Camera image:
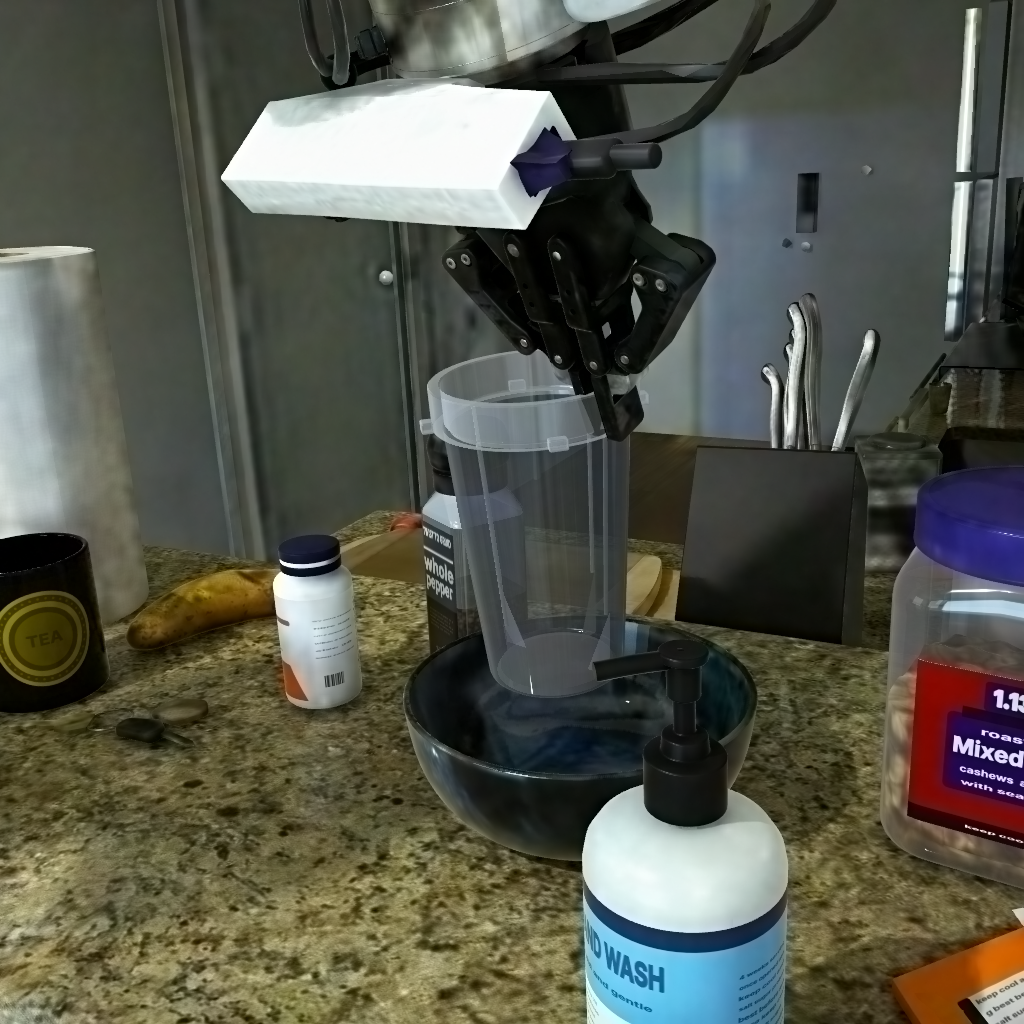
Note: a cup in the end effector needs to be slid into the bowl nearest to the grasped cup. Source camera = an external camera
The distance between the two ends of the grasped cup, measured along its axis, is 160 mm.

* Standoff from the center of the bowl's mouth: 3.8 mm
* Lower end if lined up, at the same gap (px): (576, 678)
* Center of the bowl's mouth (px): (577, 685)
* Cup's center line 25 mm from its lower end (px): (553, 622)

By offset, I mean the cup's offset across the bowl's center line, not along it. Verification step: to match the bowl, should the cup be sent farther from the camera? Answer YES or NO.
NO
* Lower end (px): (556, 664)

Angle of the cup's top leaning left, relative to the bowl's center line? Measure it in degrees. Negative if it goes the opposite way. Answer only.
2.3

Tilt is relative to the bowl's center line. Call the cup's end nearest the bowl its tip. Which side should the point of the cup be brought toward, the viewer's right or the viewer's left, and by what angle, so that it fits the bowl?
The viewer's left, 2.3°

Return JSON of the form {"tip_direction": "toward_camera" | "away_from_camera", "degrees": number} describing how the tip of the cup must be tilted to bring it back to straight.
{"tip_direction": "toward_camera", "degrees": 4.4}

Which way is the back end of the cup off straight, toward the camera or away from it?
Toward the camera, by 4.4°.
